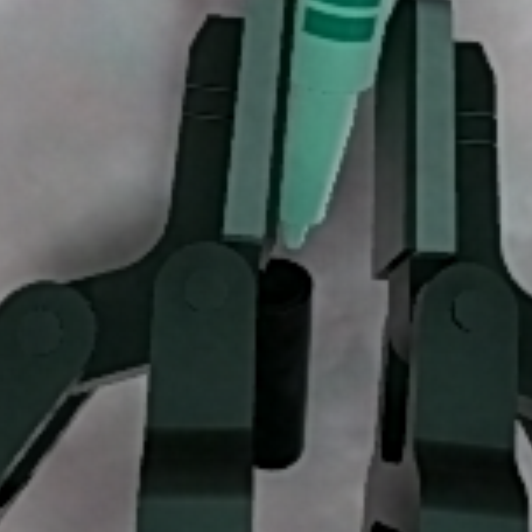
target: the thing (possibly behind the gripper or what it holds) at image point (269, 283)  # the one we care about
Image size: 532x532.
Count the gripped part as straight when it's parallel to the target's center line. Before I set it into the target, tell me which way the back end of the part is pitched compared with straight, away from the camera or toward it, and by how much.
Toward the camera by 2.6°
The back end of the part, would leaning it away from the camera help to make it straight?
Yes
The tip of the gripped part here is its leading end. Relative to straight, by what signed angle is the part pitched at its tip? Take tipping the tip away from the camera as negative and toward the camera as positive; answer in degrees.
-2.6°
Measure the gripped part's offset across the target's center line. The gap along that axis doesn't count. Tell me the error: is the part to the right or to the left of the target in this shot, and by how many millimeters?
To the right, 4.2 millimeters
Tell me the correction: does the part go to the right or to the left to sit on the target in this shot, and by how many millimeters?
To the left, 4.2 millimeters
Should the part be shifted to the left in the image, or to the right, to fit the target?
It should be shifted to the left.
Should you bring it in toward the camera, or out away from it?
In toward the camera
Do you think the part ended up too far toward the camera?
No
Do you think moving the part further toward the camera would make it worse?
No
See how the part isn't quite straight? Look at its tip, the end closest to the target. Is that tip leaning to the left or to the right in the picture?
Left
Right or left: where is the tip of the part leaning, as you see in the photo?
left
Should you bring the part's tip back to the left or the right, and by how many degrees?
The right, 8.6°
